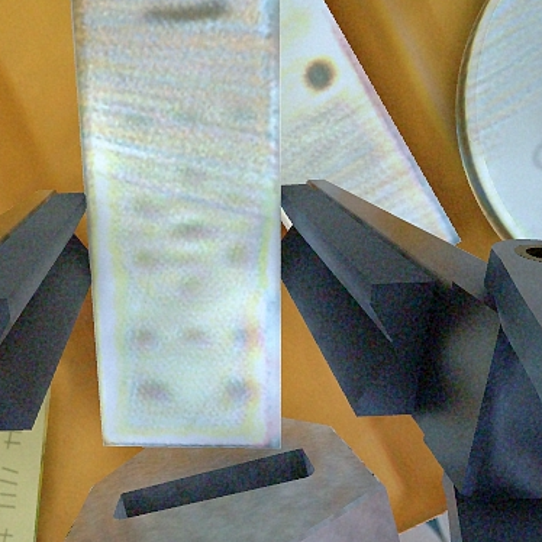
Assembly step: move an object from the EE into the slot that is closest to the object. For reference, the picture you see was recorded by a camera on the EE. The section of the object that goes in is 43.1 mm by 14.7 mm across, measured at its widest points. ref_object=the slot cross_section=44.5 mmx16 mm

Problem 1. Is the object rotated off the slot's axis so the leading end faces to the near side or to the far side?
far side
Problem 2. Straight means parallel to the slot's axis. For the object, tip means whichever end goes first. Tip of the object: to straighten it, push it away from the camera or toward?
Toward
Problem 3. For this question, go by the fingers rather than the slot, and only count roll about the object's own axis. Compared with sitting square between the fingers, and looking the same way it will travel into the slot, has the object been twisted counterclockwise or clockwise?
clockwise
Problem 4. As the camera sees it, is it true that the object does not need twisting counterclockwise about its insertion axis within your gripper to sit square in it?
No
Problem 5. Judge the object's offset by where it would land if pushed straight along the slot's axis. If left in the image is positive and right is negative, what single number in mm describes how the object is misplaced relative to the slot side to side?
+1.9 mm
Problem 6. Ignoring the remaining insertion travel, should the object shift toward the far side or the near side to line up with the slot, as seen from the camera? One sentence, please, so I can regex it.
It should shift toward the near side.
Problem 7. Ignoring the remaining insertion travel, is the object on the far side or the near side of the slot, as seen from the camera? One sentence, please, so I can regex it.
It is on the far side.
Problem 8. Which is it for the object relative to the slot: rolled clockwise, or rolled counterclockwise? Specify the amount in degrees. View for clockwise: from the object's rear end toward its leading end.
clockwise, 4°
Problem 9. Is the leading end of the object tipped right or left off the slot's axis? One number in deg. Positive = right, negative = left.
-12
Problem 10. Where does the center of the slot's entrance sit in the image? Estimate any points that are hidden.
(211, 484)
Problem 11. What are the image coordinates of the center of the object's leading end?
(191, 439)
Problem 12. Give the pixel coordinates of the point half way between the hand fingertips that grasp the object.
(183, 225)
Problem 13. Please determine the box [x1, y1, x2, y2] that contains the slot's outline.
[113, 450, 313, 517]
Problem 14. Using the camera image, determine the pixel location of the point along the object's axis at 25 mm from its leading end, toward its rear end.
(187, 340)
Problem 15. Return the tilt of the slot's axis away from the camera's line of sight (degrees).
68°
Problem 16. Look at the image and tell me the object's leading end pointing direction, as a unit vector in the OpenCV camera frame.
[0.04, 0.99, 0.13]
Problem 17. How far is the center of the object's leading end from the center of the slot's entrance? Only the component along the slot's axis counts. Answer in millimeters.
7.3 mm
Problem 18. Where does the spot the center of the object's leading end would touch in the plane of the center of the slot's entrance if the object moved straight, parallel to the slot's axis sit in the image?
(199, 467)
